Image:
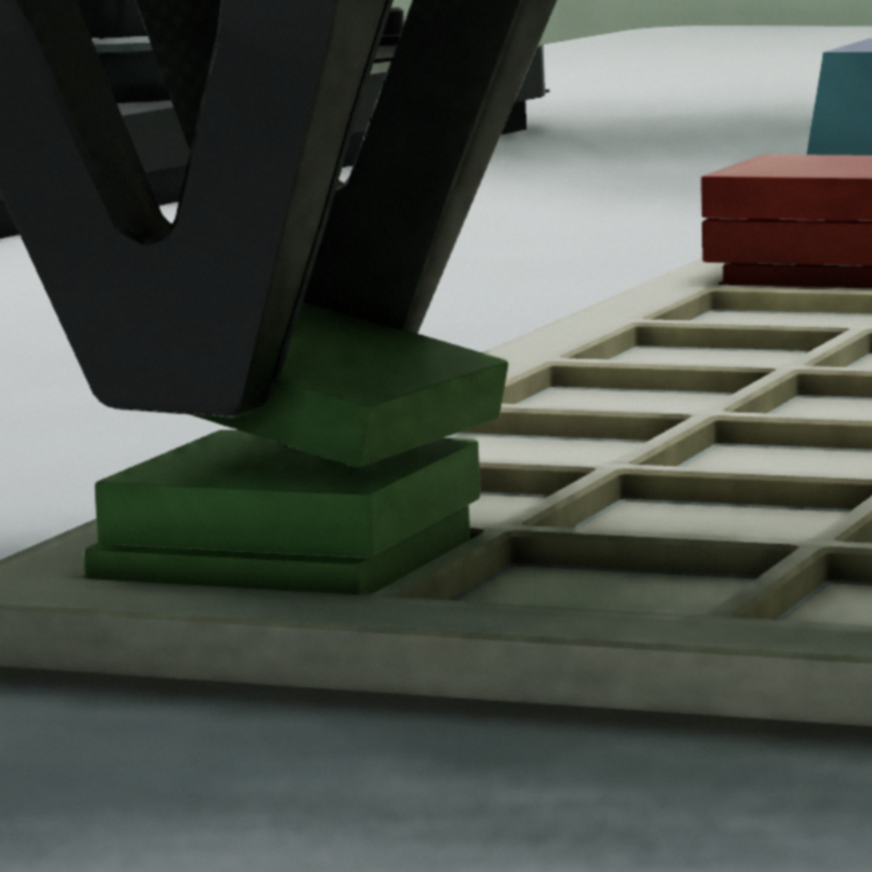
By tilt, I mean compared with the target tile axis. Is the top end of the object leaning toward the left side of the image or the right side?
Right side

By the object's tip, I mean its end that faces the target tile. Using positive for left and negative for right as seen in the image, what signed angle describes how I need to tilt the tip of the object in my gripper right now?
-10.9°

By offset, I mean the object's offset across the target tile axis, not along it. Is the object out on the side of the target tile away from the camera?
Yes

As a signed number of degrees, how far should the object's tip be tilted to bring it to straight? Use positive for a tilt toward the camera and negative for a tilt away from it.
+6.2°

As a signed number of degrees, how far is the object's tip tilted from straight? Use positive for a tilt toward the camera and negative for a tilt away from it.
-6.2°

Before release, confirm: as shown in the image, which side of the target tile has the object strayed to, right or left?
Right
